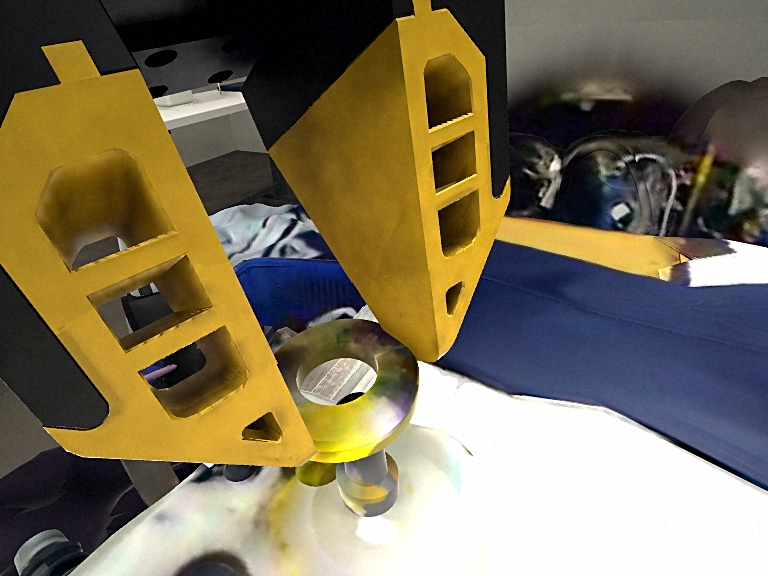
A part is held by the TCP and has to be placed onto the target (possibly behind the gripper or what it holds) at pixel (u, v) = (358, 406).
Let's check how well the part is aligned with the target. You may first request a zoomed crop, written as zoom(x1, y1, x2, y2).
zoom(210, 290, 460, 540)
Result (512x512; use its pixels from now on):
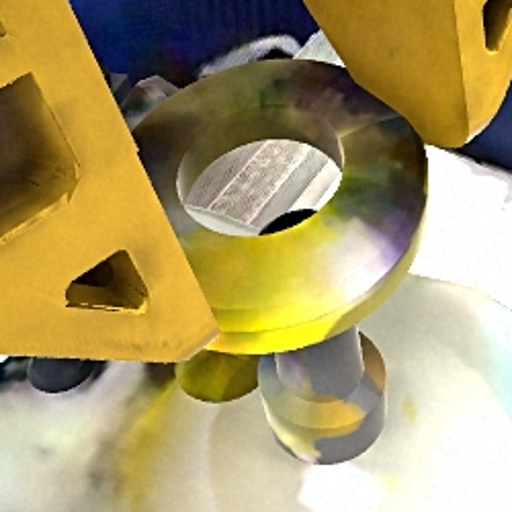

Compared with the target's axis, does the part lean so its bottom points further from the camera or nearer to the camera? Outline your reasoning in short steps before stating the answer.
If it were straight, the part would be seen about 47° from end-on
It's seen about 42° from end-on
Its rear end leans 47 - 42 = 5° nearer to the camera, so its bottom points further from the camera
Final answer: Further

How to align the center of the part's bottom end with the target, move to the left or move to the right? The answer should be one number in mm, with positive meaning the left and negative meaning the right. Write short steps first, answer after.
Bottom at (270, 200), target at (304, 238)
Gap along the axis ≈ 5.4 mm
Pushed straight on, it lands at (275, 235)
Its miss has a component of 28.8 px to the left
Scale that way ≈ 9.05 px/mm
Offset = 28.8 / 9.05 = 3.2 mm
Final answer: -3.2

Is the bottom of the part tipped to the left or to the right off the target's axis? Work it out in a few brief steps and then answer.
Bottom at (270, 200)
10 mm back along its center line: (257, 134)
If it were straight, that would be at (261, 128)
The difference has a component of 4.9 px to the left
At about 9.85 px/mm, that's 4.9 / 9.85 = 0.5 mm
Its rear end leans asin(0.5 / 10) = 3° that way, so its bottom points to the right
Final answer: Right

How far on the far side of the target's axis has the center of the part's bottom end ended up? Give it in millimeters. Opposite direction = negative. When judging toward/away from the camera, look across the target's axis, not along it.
1.0

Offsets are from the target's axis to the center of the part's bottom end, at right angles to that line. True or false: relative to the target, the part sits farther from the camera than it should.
True

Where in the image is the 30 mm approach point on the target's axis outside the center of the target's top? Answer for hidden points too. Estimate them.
(281, 9)
